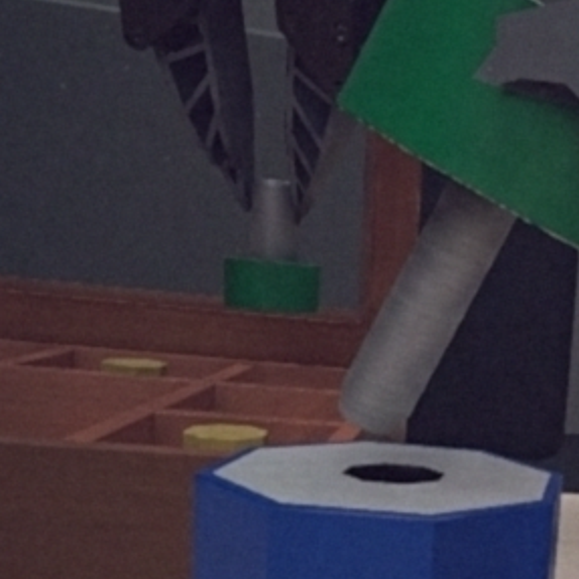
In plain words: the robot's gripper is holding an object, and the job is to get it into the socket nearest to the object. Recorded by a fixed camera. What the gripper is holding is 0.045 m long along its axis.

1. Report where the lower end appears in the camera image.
x=363, y=422
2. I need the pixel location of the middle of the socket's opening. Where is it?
x=394, y=473
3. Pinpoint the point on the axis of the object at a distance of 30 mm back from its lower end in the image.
x=496, y=173
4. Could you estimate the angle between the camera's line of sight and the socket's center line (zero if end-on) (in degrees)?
78 degrees
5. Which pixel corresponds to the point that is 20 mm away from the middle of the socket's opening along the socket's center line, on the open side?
x=404, y=291
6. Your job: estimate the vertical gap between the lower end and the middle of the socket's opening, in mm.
6 mm
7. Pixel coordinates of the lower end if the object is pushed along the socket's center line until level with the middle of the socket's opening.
x=361, y=475
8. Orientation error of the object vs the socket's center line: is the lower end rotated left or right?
left
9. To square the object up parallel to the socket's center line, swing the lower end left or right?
right
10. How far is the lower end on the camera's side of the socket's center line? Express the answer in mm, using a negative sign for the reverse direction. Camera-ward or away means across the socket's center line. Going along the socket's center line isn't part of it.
2
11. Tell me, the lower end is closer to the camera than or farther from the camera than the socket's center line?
closer
